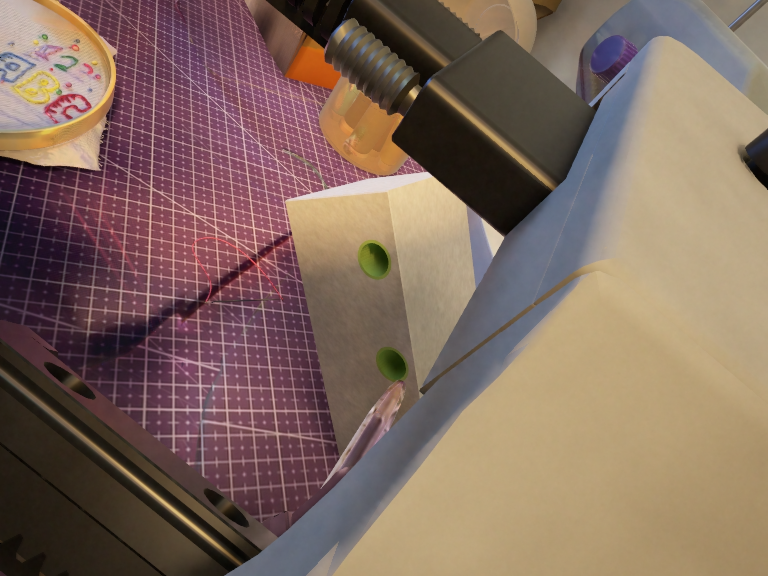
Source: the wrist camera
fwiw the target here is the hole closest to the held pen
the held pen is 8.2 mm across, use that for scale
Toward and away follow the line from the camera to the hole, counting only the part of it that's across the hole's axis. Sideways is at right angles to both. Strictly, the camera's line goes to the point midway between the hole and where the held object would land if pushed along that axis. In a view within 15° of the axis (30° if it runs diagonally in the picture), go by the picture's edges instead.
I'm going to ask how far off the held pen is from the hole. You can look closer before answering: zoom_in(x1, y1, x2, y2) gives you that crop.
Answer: zoom_in(340, 320, 470, 450)
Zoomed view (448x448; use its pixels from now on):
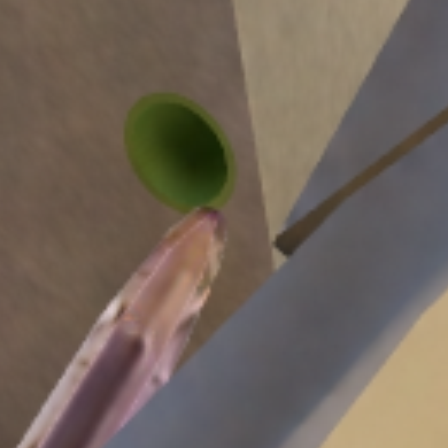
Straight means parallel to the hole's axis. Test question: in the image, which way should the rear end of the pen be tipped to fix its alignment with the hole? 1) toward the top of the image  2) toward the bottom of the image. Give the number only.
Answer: 1
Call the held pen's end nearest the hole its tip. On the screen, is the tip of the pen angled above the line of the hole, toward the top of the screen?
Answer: Yes
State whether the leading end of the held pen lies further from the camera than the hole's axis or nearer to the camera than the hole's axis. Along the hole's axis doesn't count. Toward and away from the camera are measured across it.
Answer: nearer
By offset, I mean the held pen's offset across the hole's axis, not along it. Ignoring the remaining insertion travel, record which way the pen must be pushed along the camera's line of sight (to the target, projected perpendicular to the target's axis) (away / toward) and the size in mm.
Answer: Away, 2 mm
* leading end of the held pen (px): [216, 211]
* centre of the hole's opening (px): [179, 154]
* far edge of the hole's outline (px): [148, 179]
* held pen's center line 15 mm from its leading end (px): [149, 323]
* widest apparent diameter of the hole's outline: 114 px
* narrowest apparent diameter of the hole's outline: 81 px
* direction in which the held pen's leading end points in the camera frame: [0.44, -0.56, 0.71]
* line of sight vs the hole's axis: 44°
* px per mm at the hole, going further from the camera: 7.1
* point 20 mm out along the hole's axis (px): [59, 247]
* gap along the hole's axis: 3 mm
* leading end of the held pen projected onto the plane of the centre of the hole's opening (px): [233, 196]
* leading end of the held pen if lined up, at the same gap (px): [161, 168]
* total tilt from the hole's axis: 16°
